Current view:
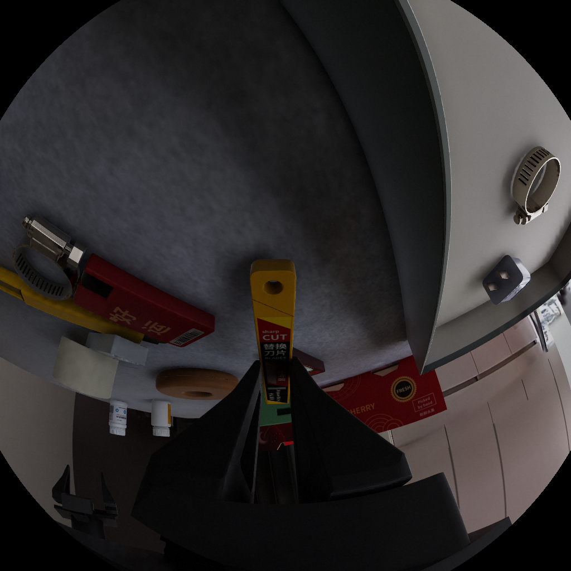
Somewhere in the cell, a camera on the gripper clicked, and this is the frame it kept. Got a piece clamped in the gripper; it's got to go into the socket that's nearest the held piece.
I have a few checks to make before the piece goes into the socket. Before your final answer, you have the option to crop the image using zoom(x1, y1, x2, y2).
zoom(230, 350, 330, 450)
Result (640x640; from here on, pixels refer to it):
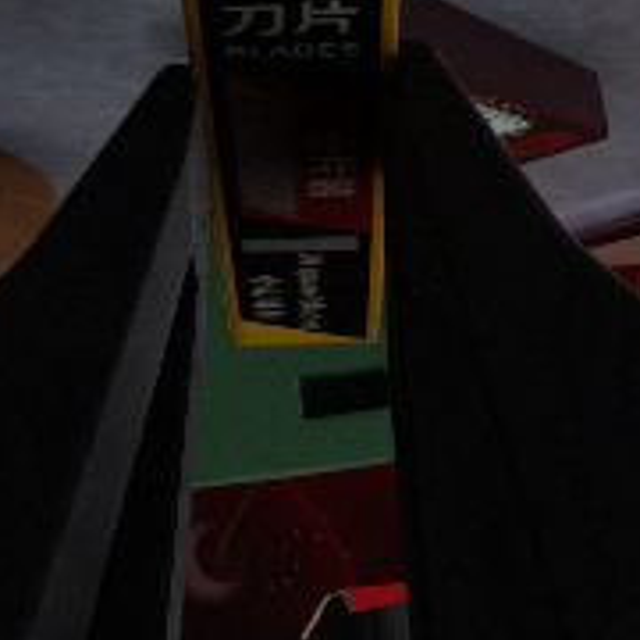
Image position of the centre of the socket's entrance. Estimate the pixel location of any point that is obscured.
[343, 391]
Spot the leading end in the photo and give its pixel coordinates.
[304, 315]
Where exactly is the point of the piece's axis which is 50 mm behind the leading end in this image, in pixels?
[293, 63]
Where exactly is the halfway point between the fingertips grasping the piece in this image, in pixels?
[295, 109]
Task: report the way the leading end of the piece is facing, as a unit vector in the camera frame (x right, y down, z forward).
[-0.01, 0.79, 0.62]
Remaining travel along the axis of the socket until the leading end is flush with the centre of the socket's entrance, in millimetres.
Unclear when looking along the axis: about 90 to 117 mm. A look from the side would settle it.
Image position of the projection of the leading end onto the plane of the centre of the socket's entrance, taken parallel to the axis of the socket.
[343, 395]
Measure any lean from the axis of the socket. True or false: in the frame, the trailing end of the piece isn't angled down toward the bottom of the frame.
True
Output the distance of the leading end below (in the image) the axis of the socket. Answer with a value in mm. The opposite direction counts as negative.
1
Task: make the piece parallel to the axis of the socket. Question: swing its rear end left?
yes
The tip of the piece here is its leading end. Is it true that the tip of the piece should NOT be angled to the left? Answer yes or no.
yes
